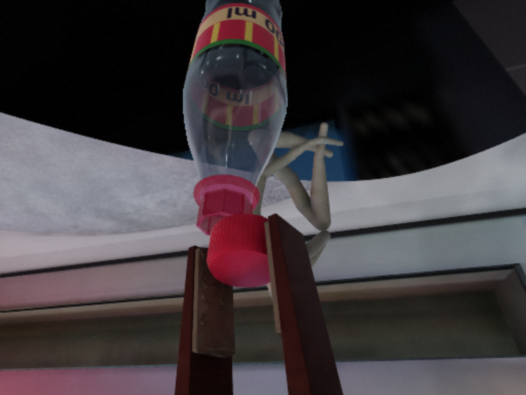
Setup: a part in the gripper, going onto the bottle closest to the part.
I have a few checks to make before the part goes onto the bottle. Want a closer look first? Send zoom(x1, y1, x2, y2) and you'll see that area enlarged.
zoom(160, 170, 350, 360)
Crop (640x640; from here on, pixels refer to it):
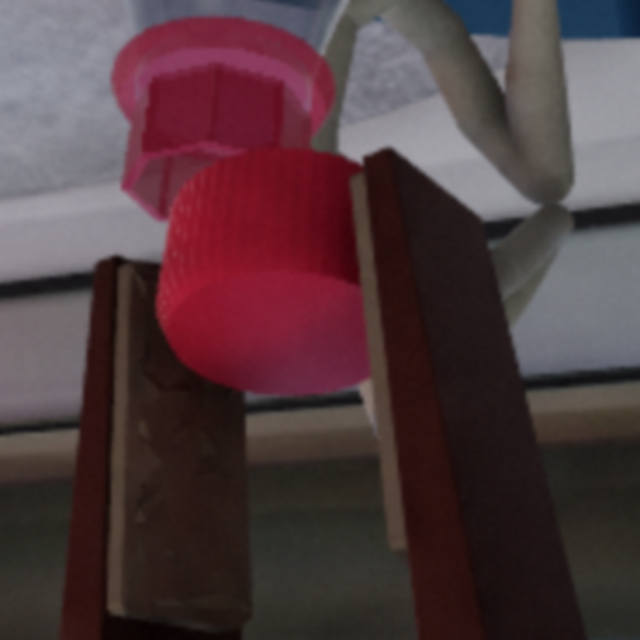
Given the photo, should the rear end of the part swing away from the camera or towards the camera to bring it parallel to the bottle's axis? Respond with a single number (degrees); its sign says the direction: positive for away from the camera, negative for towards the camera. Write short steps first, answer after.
If it were straight, the part would be seen about 63° from end-on
It's seen about 53° from end-on
Its rear end leans 63 - 53 = 10° towards the camera, so its leading end points away from the camera
Answer: 10
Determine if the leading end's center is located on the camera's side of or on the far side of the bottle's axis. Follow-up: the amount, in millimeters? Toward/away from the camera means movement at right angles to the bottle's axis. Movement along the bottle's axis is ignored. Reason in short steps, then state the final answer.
Leading end at (290,227), bottle at (215,191)
Gap along the axis ≈ 7.6 mm
Pushed straight on, it lands at (292,174)
Its miss has a component of 20.9 px towards the camera
Scale that way ≈ 3.74 px/mm
Offset = 20.9 / 3.74 = 5.6 mm
Answer: 5.6 mm to the camera's side
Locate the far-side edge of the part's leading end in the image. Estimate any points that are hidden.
(282,294)
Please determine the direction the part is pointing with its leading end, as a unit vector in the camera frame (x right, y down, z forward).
[0.00, -0.71, 0.70]
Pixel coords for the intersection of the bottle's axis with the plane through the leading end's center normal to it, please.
(210,242)
